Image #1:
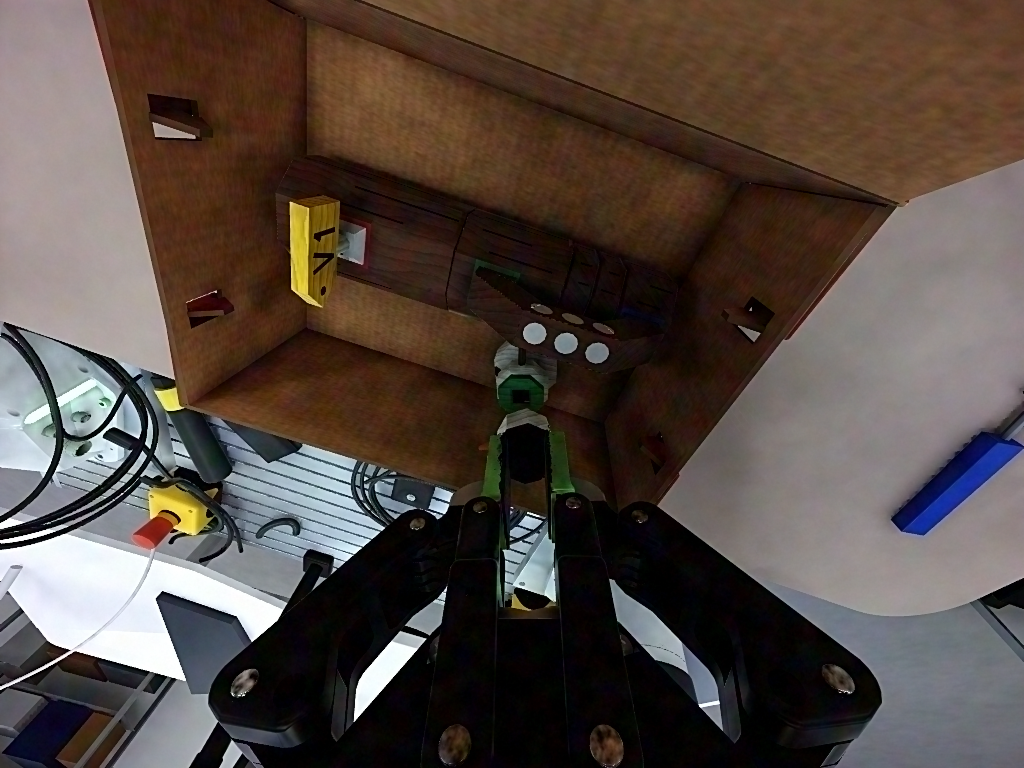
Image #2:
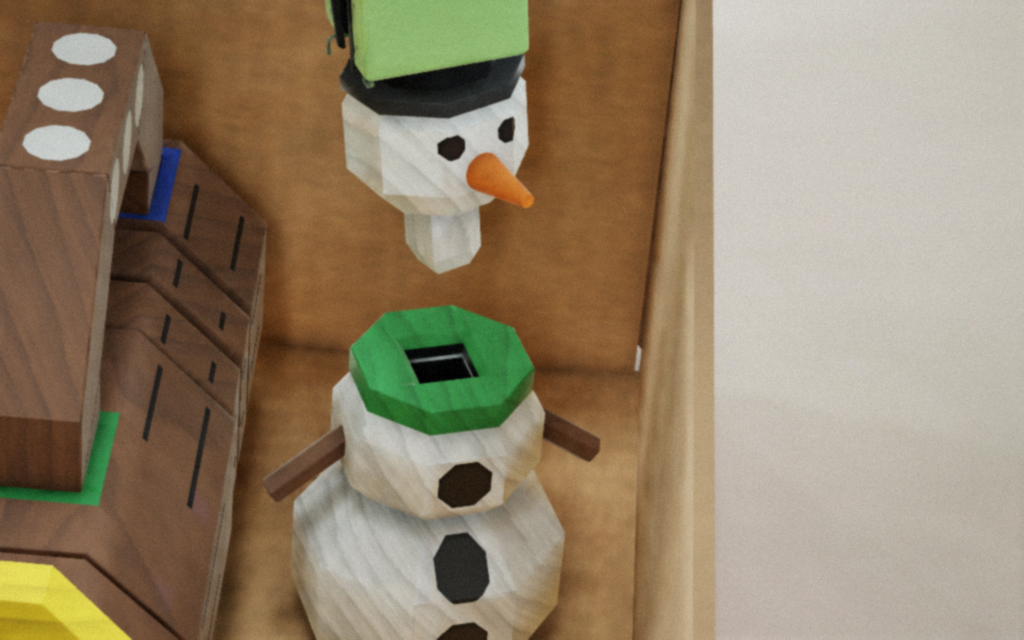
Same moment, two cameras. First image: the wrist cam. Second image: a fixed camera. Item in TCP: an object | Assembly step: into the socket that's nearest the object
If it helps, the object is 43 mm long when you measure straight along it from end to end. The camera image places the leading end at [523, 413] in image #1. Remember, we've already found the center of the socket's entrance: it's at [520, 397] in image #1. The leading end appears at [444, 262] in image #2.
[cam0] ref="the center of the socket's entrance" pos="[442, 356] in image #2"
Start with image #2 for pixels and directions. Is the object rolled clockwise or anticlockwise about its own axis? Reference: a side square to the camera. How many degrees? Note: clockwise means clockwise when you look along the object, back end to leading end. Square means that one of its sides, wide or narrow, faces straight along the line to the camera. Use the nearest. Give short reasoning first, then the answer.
Across its leading end, its midline runs from [424, 269] to [464, 255]
Square to the camera, that would run from [421, 263] to [467, 261]
So it's rolled about 31° anticlockwise
So: anticlockwise, 31 degrees
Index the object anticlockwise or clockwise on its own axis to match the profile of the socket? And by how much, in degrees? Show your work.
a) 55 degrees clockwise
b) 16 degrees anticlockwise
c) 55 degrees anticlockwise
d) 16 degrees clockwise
Across its leading end, its midline runs from [424, 269] to [464, 255]
Matched to the socket, that would run from [422, 266] to [466, 258]
So it's rolled about 16° anticlockwise
So: d
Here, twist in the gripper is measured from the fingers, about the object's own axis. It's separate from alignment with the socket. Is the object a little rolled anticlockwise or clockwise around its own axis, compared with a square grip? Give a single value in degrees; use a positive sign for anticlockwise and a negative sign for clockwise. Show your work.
Across its leading end, its midline runs from [424, 269] to [464, 255]
Square in the fingers, that would run from [422, 266] to [466, 258]
So it's rolled about 16° anticlockwise
So: 16
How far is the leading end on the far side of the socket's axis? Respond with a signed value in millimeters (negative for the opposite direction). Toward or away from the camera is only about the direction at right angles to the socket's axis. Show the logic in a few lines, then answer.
Image #2: leading end at [444, 262], socket at [442, 356]
Image #1: leading end at [523, 413], socket at [520, 397]
Let g be the gap along the axis, d the offset away from image #2's camera, and s the offset to the right in image #2
s ≈ -0.8 mm
In image #2 it looks 13.5 mm out along the axis: 0.81 g + 0.59 d = 13.5
In image #1 it looks 2.9 mm across the axis (right is positive): 0.99 d - 0.14 s = 2.9
Solving: g = 14.6 mm, d = 2.8 mm
So: 2.8
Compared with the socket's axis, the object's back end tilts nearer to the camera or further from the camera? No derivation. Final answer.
further
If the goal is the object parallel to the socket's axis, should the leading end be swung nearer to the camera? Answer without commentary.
no
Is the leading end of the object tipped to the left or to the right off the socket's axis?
right
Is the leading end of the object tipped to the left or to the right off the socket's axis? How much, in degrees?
right, 7 degrees
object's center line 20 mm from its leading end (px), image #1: [524, 435]
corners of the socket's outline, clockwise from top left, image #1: [510, 389], [529, 390], [530, 405], [511, 405]
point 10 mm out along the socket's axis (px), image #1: [518, 408]
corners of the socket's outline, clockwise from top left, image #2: [398, 340], [466, 332], [486, 373], [418, 381]
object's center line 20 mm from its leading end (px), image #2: [436, 137]
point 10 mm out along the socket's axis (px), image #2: [446, 300]
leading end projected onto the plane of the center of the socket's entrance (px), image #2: [438, 345]
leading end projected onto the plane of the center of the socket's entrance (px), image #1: [525, 398]
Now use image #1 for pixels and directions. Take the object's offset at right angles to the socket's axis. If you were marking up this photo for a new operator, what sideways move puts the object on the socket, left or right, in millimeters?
Left, 2.9 mm
